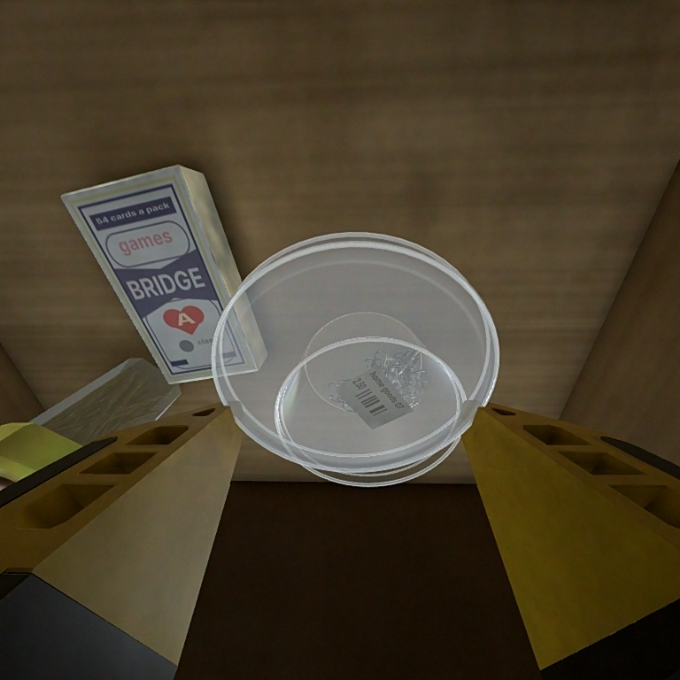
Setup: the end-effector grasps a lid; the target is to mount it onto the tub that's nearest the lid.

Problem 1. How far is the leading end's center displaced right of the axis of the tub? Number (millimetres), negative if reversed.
-5.2
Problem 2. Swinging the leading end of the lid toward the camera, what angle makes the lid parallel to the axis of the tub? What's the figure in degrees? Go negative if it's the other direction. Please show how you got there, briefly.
If it were straight, the lid would be seen about 33° from end-on
It's seen about 38° from end-on
Its rear end leans 38 - 33 = 5° away from the camera, so its leading end points toward the camera
=> -5
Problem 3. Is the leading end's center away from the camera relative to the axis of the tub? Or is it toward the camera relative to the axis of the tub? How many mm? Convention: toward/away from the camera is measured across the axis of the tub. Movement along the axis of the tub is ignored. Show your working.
Leading end at [352, 373], tub at [369, 424]
Gap along the axis ≈ 8.7 mm
Pushed straight on, it lands at [351, 360]
Its miss has a component of 64.8 px toward the camera
Scale that way ≈ 1.93 px/mm
Offset = 64.8 / 1.93 = 33.6 mm
=> 33.6 mm toward
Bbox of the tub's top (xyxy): [275, 337, 468, 486]
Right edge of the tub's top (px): [468, 419]
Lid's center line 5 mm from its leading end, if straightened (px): [352, 381]
